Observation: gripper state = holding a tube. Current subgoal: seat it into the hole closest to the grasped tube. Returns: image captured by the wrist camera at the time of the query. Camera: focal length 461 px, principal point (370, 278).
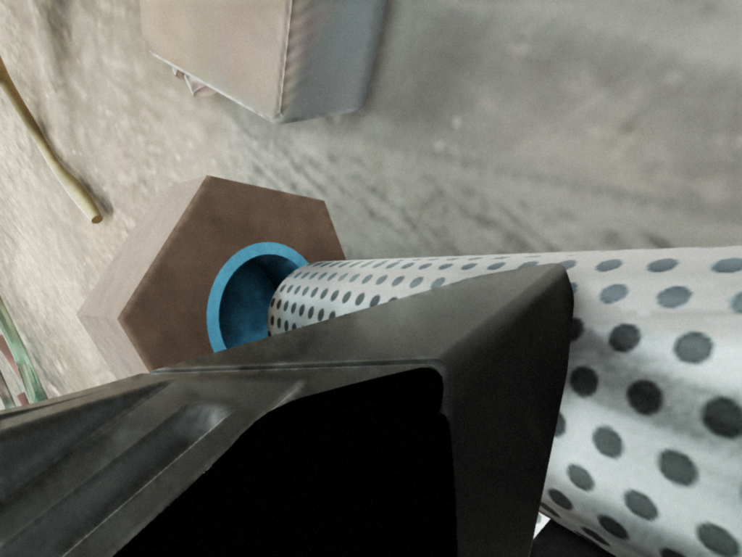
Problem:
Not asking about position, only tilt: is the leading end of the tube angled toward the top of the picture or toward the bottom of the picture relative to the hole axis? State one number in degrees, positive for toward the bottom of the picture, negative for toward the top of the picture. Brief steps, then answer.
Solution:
Leading end at (325, 320)
50 mm back along its center line: (435, 348)
If it were straight, that would be at (493, 331)
The difference has a component of 19.0 px toward the bottom of the picture
At about 5.17 px/mm, that's 19.0 / 5.17 = 3.7 mm
Its back end leans asin(3.7 / 50) = 4° that way, so its leading end points toward the top of the picture
So: -4
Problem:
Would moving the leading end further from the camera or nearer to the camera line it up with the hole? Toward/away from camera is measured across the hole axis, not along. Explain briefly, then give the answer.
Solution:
Leading end at (325, 320), hole at (271, 313)
Gap along the axis ≈ 13.9 mm
Pushed straight in, it lands at (292, 318)
Its miss has a component of 20.8 px further from the camera
Scale that way ≈ 2.72 px/mm
Offset = 20.8 / 2.72 = 7.6 mm
So: Nearer
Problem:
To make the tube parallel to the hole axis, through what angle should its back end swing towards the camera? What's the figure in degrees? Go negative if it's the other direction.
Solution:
-20
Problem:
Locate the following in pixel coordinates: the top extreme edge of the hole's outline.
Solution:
(276, 254)
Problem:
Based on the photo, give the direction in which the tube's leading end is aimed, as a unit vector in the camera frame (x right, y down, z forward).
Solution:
[-0.49, -0.02, 0.87]
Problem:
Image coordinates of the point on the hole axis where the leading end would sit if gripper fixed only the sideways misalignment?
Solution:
(304, 315)
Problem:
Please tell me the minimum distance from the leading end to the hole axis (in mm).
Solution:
7.7 mm
